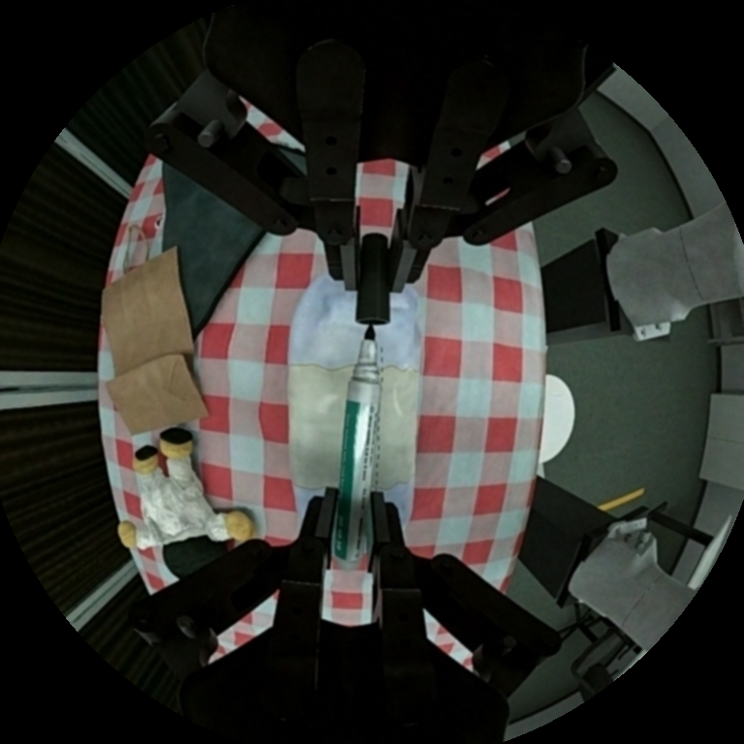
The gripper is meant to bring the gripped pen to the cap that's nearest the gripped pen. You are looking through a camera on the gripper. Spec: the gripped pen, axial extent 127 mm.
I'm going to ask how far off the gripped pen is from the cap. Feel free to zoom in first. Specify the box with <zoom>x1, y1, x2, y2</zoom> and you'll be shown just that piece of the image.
<zoom>320, 300, 420, 400</zoom>
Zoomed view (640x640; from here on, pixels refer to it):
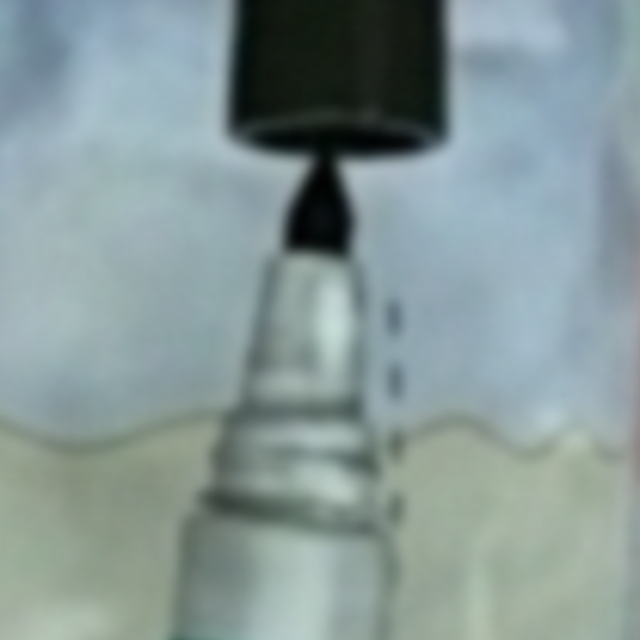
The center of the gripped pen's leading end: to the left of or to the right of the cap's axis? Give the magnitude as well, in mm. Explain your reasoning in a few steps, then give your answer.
Leading end at [326, 159], cap at [337, 141]
Gap along the axis ≈ 1.0 mm
Pushed straight in, it lands at [326, 145]
Its miss has a component of 10.2 px to the left
Scale that way ≈ 13.69 px/mm
Offset = 10.2 / 13.69 = 0.7 mm
Answer: 0.7 mm left
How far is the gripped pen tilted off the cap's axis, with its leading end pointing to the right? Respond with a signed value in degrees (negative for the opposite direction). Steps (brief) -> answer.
Leading end at [326, 159]
30 mm back along its center line: [285, 570]
If it were straight, that would be at [316, 572]
The difference has a component of 30.9 px to the left
At about 13.77 px/mm, that's 30.9 / 13.77 = 2.2 mm
Its rear end leans asin(2.2 / 30) = 4° that way, so its leading end points to the right
Answer: 4
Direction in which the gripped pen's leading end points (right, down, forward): [0.10, -0.99, 0.03]
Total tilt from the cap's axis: 5°
